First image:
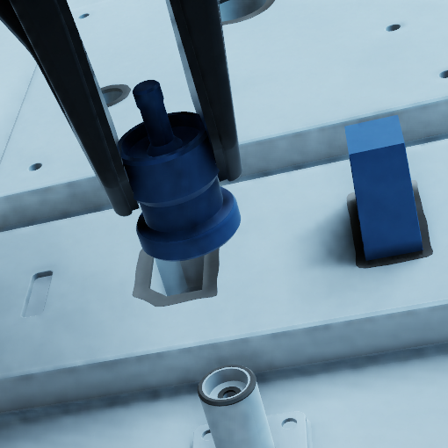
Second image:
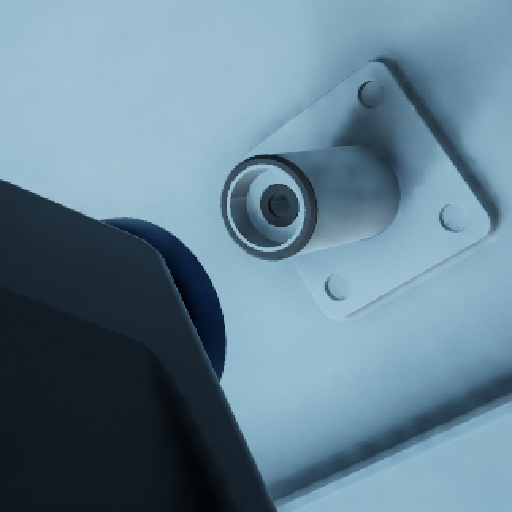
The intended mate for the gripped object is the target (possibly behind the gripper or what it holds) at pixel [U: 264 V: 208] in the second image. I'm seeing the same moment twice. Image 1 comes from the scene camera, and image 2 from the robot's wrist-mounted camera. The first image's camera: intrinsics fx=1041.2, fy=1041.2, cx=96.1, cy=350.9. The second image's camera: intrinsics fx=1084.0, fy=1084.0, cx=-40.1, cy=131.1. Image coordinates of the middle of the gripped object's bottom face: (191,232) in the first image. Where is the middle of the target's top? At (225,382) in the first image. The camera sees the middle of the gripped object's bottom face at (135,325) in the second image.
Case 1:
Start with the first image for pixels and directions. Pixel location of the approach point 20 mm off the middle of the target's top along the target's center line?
(191,267)
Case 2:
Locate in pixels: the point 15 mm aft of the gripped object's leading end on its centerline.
(160,133)
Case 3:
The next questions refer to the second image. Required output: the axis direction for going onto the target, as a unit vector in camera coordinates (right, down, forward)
[0.72, -0.04, 0.69]
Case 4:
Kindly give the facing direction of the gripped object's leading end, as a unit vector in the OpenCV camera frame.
[0.71, -0.03, 0.70]
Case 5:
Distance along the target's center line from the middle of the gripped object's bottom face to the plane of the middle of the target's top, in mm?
21.4 mm
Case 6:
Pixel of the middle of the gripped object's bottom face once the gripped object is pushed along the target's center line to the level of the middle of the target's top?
(305,278)
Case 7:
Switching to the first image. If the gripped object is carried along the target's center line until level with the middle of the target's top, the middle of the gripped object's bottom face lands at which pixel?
(227,354)
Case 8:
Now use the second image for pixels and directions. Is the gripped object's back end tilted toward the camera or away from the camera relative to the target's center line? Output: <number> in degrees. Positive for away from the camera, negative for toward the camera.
-1
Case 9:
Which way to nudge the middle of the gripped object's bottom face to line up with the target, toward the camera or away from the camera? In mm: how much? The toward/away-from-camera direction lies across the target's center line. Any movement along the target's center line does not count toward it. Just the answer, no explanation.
1.8 mm away
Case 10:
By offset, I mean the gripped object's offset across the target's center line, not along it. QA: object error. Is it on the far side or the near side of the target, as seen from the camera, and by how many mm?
Near side, 1.8 mm
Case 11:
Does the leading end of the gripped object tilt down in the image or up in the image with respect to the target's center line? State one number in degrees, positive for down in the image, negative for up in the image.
1
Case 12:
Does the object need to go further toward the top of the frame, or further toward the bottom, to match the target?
Further toward the top
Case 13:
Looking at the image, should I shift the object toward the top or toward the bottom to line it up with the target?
Shift it toward the top of the image.
